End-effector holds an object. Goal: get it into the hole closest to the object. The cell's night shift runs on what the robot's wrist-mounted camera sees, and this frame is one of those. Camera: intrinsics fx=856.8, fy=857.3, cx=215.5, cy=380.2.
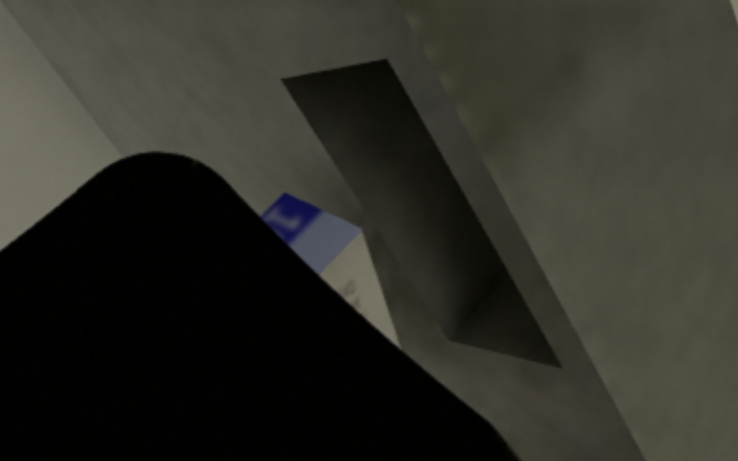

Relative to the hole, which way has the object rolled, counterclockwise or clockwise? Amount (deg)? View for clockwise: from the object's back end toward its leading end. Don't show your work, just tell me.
Clockwise, 23 degrees
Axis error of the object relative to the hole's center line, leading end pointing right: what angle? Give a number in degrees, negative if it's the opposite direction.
0
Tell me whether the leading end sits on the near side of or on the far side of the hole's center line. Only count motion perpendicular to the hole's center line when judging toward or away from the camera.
Far side
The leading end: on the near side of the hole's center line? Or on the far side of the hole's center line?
Far side
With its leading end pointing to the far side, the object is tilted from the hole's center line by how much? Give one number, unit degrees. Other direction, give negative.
0
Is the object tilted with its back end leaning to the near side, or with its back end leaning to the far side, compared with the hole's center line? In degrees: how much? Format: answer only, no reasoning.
0 degrees
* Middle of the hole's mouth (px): (423, 225)
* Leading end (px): (357, 302)
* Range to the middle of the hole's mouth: 8.6 cm
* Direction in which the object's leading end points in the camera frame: [0.69, -0.70, 0.18]
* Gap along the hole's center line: 4 mm
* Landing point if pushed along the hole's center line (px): (381, 276)
